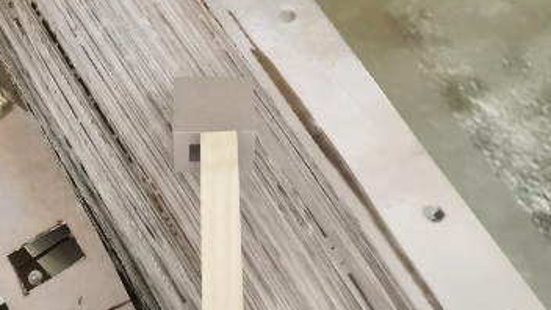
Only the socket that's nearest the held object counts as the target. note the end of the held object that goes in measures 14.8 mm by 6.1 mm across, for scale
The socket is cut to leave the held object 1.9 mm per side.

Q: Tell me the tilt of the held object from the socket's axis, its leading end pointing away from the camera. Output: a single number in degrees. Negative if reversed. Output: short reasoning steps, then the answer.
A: Leading end at (218, 135)
50 mm back along its center line: (220, 249)
If it were straight, that would be at (222, 233)
The difference has a component of 18.4 px farther from the camera
At about 1.71 px/mm, that's 18.4 / 1.71 = 10.8 mm
Its rear end leans asin(10.8 / 50) = 12° that way, so its leading end points closer to the camera
=> -12
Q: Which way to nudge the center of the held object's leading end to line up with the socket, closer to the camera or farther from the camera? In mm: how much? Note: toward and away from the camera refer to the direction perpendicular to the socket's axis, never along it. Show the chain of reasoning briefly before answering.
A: Leading end at (218, 135), socket at (211, 153)
Gap along the axis ≈ 2.9 mm
Pushed straight in, it lands at (218, 130)
Its miss has a component of 21.9 px closer to the camera
Scale that way ≈ 1.79 px/mm
Offset = 21.9 / 1.79 = 12.2 mm
=> farther, 12.2 mm
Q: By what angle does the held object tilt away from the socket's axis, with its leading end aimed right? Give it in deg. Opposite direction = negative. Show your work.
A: Leading end at (218, 135)
50 mm back along its center line: (220, 249)
If it were straight, that would be at (222, 233)
The difference has a component of 1.8 px left
At about 2.78 px/mm, that's 1.8 / 2.78 = 0.6 mm
Its rear end leans asin(0.6 / 50) = 1° that way, so its leading end points right
=> 1
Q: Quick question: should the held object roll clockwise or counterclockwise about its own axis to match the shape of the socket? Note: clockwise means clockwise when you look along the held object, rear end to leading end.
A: clockwise
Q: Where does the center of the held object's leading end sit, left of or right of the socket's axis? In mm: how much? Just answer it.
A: right, 3.4 mm
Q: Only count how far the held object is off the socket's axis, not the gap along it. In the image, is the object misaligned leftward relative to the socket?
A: No
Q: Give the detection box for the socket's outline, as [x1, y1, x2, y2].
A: [188, 144, 234, 161]
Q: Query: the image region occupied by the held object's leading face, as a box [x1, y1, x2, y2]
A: [199, 130, 237, 141]
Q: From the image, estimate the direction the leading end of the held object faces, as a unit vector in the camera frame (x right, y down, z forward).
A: [0.00, -0.90, 0.43]
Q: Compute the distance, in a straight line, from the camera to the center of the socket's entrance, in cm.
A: 28.9 cm
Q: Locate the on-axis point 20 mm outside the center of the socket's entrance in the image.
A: (211, 188)
